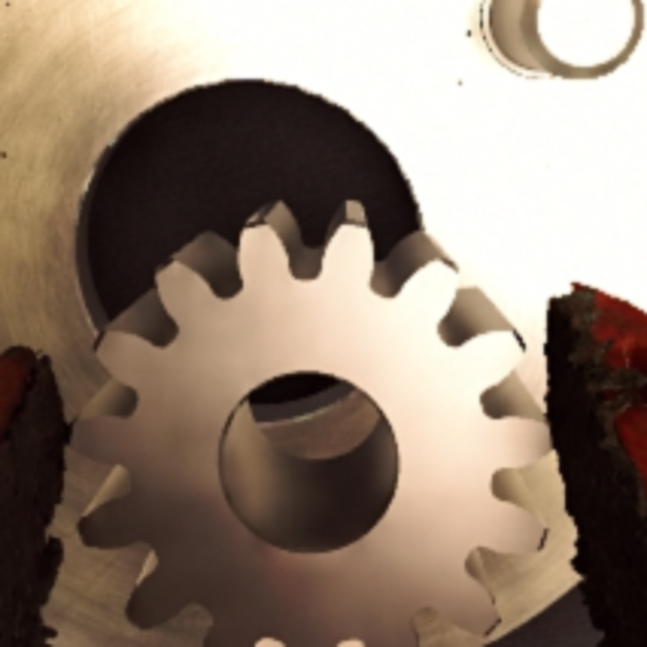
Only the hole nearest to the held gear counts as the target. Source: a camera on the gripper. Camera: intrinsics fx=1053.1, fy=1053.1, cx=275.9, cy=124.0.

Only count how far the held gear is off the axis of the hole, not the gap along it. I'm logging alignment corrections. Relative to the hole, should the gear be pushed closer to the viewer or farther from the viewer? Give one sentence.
It should be pushed closer to the viewer.
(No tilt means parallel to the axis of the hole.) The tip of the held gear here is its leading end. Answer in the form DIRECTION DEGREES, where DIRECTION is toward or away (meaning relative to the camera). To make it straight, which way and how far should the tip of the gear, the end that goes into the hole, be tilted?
toward 7
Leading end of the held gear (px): (315, 390)
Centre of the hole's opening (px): (247, 256)
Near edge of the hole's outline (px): (282, 84)
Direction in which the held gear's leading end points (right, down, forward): [0.06, 0.00, 1.00]
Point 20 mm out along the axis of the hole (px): (233, 294)
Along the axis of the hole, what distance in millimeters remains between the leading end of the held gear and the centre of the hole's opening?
Hard to tell when looking along the axis: probably 34 to 50 mm. A look from the side would settle it.
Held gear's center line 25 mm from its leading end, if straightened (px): (308, 496)
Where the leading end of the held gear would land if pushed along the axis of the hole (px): (322, 297)
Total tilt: 7°
